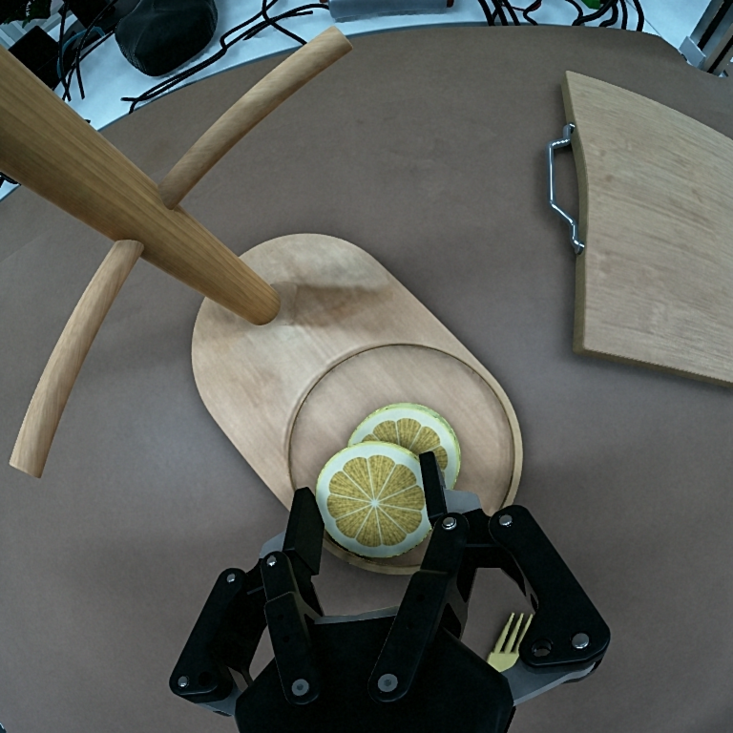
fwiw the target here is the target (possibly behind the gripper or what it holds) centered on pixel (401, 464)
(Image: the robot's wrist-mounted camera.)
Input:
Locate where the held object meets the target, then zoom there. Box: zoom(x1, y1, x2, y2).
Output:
zoom(260, 360, 520, 620)
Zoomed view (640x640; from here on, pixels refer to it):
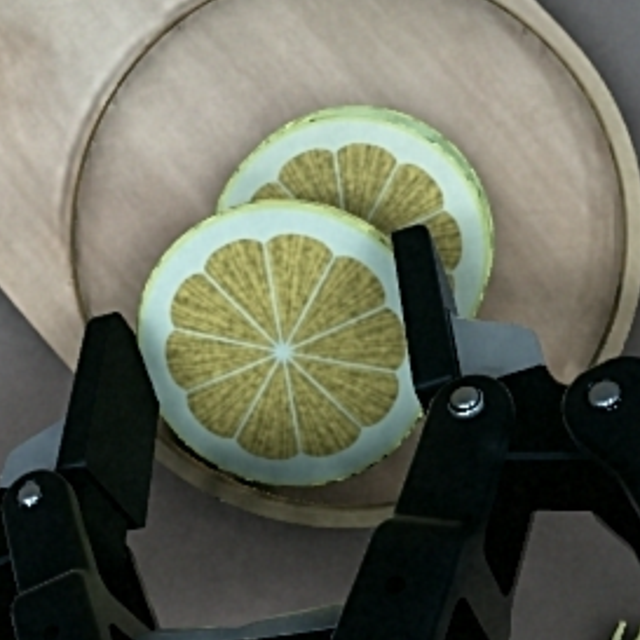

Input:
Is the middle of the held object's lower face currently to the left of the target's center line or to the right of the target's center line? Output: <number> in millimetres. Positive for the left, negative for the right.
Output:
+12

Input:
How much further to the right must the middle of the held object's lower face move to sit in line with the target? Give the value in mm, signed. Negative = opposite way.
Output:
+12

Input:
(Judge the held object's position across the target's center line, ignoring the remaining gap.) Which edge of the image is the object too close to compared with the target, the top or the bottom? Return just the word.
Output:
bottom

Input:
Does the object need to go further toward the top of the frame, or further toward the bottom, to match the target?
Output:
Further toward the top

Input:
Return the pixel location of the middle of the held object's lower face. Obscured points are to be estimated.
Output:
(286,345)

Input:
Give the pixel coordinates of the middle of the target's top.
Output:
(348,255)

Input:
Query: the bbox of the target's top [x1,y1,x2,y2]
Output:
[207, 113, 489, 392]

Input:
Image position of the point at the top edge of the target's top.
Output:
(348,112)

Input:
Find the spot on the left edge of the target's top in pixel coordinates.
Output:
(206,254)

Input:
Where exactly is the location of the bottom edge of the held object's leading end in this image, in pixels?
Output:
(288,478)

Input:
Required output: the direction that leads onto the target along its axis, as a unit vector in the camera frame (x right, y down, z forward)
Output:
[0.11, 0.13, 0.99]

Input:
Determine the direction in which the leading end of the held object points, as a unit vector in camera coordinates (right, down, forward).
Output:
[0.20, 0.02, 0.98]

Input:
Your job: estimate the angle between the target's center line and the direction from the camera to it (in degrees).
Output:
7°

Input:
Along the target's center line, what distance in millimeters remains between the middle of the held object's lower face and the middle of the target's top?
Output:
Can't tell exactly from nearly end-on: probably 1 to 21 mm. A look from the side would settle it.

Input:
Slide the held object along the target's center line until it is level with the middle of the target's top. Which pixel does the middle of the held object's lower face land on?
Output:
(291,331)
